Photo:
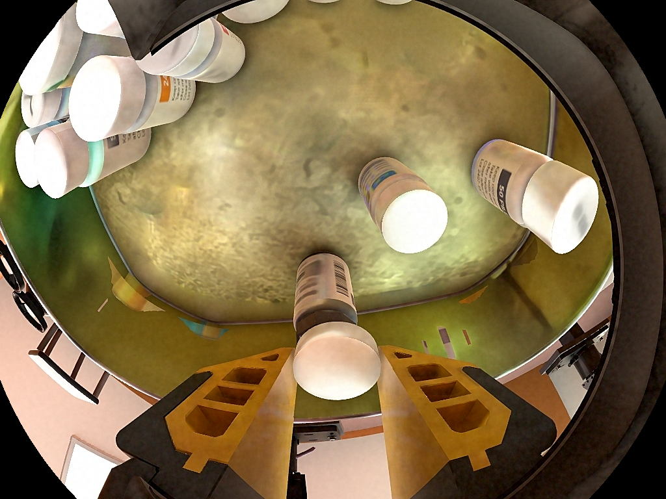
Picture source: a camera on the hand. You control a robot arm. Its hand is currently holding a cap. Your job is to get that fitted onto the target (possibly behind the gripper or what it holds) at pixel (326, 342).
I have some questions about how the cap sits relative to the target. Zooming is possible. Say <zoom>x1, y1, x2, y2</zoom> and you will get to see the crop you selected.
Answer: <zoom>280, 250, 420, 390</zoom>
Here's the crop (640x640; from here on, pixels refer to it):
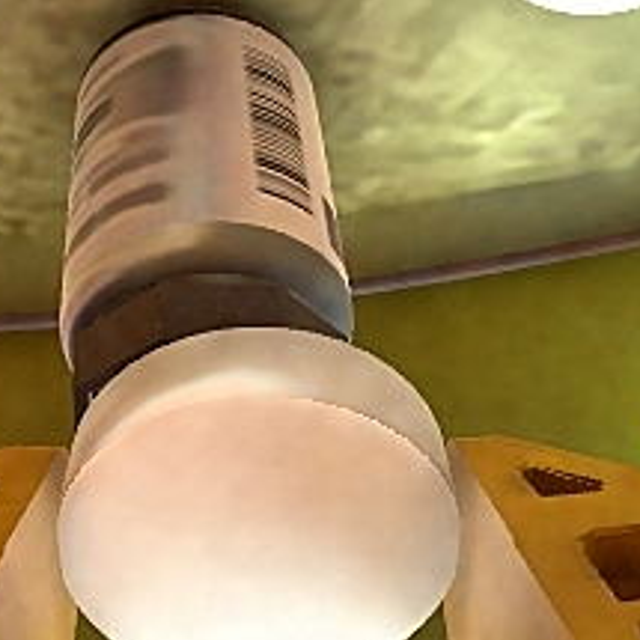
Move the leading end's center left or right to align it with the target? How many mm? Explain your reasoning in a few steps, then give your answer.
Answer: Leading end at [258, 481], target at [212, 425]
Gap along the axis ≈ 7.9 mm
Pushed straight on, it lands at [252, 411]
Its miss has a component of 41.1 px right
Scale that way ≈ 10.76 px/mm
Offset = 41.1 / 10.76 = 3.8 mm
Final answer: Left, 3.8 mm
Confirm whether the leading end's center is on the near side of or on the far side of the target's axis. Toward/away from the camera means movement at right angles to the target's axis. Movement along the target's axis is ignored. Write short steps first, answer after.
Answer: Leading end at [258, 481], target at [212, 425]
Gap along the axis ≈ 7.9 mm
Pushed straight on, it lands at [252, 411]
Its miss has a component of 11.5 px to the near side
Scale that way ≈ 6.11 px/mm
Offset = 11.5 / 6.11 = 1.9 mm
Final answer: Near side
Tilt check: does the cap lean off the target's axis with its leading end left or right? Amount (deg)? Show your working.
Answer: Leading end at [258, 481]
10 mm back along its center line: [258, 556]
If it were straight, that would be at [266, 579]
The difference has a component of 6.7 px left
At about 12.28 px/mm, that's 6.7 / 12.28 = 0.5 mm
Its tail end leans asin(0.5 / 10) = 3° that way, so its leading end points right
Final answer: Right, 3°
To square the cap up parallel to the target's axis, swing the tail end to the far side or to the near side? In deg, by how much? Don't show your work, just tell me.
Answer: Far side, 19°
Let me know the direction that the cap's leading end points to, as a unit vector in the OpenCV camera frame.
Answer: [0.01, -0.25, 0.97]
